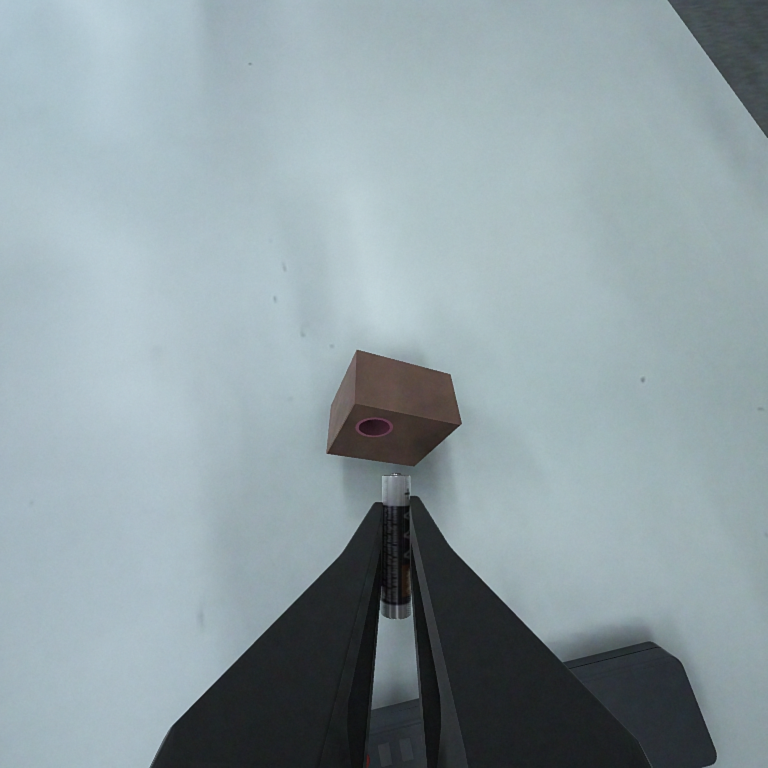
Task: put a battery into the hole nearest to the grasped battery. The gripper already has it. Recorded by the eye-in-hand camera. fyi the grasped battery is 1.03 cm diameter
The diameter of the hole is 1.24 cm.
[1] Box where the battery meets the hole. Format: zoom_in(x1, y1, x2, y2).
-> zoom_in(270, 380, 480, 590)
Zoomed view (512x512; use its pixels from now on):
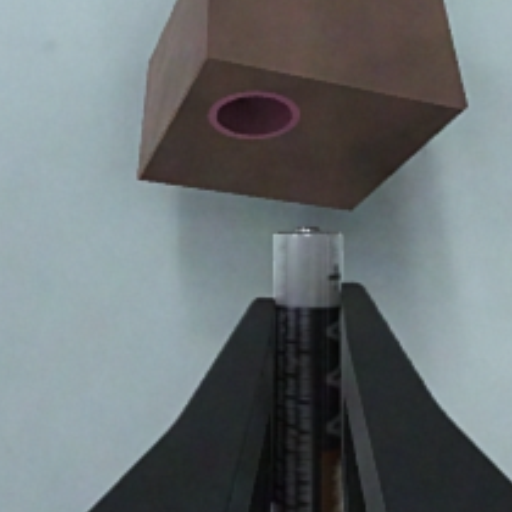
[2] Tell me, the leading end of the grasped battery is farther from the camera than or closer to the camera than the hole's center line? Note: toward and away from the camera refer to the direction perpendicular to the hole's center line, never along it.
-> farther
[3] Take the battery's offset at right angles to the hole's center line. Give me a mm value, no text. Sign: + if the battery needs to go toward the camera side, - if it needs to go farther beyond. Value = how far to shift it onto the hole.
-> 2
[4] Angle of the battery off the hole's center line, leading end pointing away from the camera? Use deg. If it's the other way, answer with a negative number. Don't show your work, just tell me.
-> -24
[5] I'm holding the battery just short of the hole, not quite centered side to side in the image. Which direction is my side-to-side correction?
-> Leftward.
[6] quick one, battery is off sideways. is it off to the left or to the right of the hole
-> to the right
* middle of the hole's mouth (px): (254, 116)
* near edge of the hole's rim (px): (252, 95)
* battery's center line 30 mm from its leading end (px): (307, 451)
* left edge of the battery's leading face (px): (273, 226)
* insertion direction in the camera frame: [-0.03, -0.77, 0.63]
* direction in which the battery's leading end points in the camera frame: [0.01, -0.96, 0.27]
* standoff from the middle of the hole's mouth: 18 mm
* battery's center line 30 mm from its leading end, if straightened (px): (321, 459)
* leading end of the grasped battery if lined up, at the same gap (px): (255, 222)
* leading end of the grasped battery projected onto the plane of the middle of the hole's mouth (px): (301, 122)
